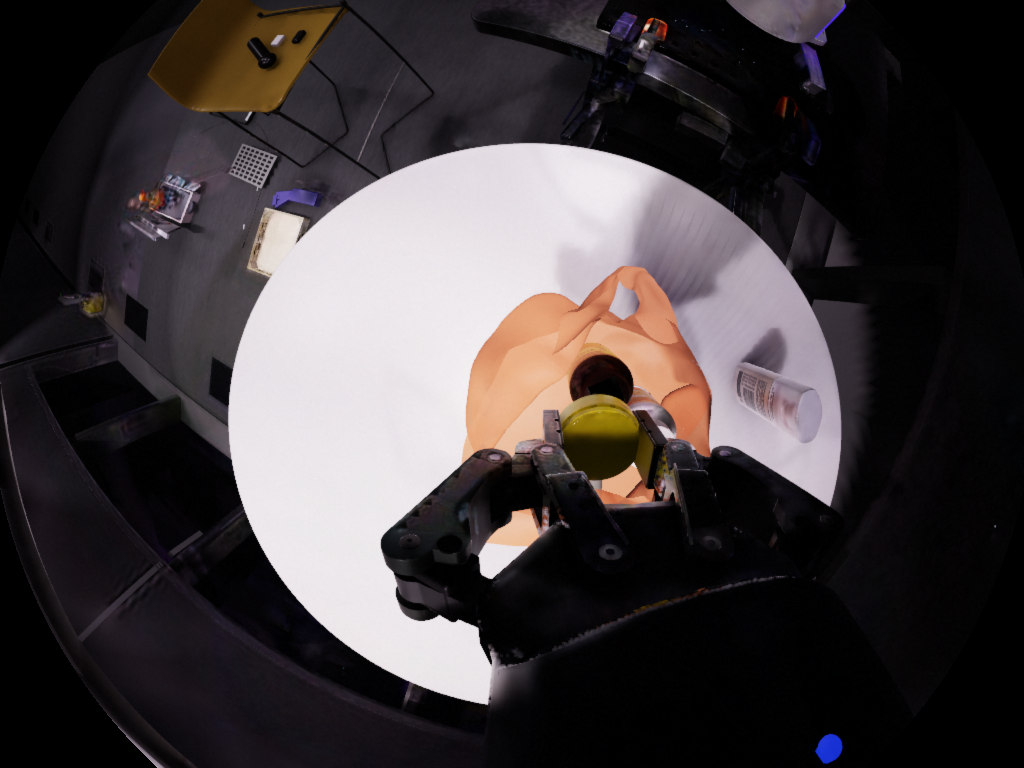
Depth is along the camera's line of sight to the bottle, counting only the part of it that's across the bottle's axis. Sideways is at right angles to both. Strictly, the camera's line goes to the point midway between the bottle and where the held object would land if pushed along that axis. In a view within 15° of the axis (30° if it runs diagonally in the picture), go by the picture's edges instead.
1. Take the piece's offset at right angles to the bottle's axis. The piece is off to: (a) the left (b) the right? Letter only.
a
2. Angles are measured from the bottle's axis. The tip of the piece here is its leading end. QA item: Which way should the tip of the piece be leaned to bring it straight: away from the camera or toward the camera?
The tip should be leaned 12.1° away from the camera.
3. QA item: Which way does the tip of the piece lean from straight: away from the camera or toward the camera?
The tip leans 12.1° toward the camera.
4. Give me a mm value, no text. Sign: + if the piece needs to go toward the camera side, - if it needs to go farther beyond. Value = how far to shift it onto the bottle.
-10
